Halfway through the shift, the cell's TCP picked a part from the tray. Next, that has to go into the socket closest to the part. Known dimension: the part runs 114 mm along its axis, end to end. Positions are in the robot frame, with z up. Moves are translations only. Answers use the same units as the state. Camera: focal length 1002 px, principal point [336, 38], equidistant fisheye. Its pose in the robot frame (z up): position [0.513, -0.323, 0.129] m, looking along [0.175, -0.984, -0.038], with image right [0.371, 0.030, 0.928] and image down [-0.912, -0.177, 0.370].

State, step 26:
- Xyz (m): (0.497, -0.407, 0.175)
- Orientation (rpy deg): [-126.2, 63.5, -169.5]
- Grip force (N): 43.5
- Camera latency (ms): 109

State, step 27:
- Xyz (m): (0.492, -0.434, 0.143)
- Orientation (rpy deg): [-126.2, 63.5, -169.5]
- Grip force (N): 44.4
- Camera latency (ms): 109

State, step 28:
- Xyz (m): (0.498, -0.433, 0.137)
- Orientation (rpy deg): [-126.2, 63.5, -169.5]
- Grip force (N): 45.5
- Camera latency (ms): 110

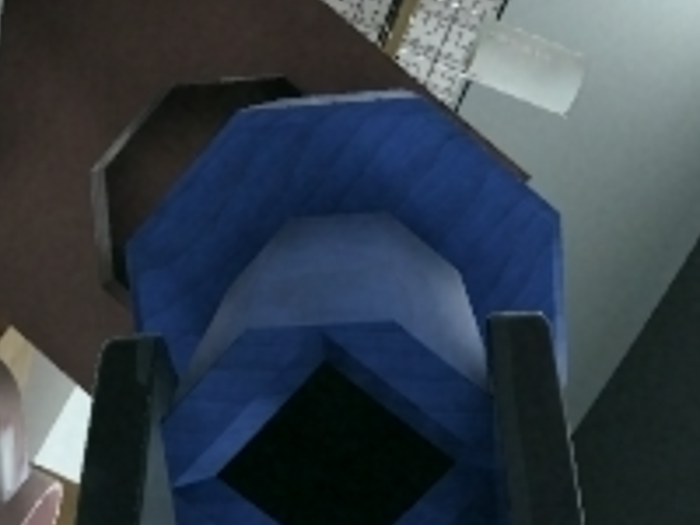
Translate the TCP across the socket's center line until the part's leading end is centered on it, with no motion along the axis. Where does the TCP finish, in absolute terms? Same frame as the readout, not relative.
(0.490, -0.434, 0.112)
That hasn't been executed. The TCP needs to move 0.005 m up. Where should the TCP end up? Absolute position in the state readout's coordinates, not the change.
(0.498, -0.433, 0.142)
